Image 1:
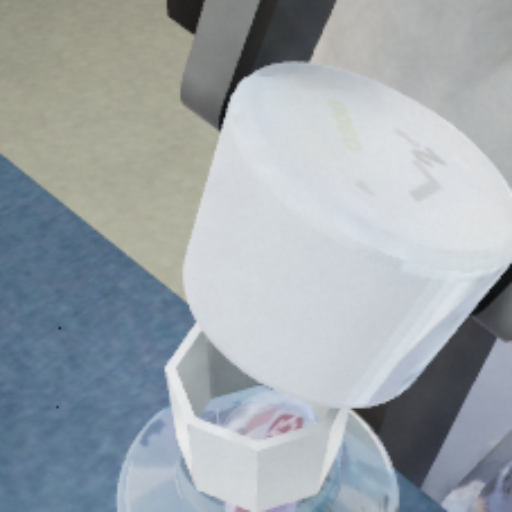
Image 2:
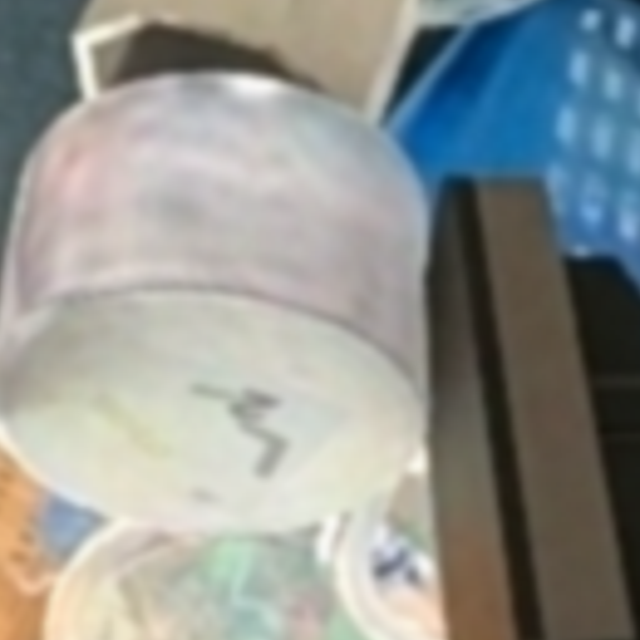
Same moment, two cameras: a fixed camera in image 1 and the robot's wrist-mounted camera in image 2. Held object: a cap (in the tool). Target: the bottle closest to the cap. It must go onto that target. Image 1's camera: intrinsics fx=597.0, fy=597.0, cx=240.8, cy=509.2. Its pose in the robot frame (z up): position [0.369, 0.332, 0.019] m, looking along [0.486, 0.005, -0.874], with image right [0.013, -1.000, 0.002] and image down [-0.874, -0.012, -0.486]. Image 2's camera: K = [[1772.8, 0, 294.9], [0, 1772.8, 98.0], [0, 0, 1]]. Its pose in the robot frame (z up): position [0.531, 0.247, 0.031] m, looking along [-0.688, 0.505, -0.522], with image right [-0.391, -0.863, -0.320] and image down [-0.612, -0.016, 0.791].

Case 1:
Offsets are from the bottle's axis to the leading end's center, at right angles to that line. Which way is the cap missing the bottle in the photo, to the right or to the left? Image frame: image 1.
It's missing it to the right.

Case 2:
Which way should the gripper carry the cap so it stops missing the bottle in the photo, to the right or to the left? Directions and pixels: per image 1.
It should carry it to the left.

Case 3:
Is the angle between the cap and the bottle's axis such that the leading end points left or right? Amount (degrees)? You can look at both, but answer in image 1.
18° left

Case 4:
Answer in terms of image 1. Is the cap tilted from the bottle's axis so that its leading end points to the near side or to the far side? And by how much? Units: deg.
4° to the near side

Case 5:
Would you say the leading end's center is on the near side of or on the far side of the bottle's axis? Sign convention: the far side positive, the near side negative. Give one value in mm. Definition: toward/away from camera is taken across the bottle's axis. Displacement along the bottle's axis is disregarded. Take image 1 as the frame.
1.2
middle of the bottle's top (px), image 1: (259,369)
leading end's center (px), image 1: (304,313)
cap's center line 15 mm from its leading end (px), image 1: (359,209)
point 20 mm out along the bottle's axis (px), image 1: (264,248)
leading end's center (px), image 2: (225,203)
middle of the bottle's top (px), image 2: (213,112)
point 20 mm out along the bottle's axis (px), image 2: (128,309)
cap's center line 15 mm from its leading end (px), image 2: (210,356)
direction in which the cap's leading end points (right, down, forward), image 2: [0.05, -0.73, 0.68]
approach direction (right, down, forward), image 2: [0.32, -0.79, 0.52]
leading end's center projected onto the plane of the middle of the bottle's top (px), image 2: (265,108)
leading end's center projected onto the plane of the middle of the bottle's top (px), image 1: (298,366)

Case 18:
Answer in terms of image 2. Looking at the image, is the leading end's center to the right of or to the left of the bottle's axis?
right

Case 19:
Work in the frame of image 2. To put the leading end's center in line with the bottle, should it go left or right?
left
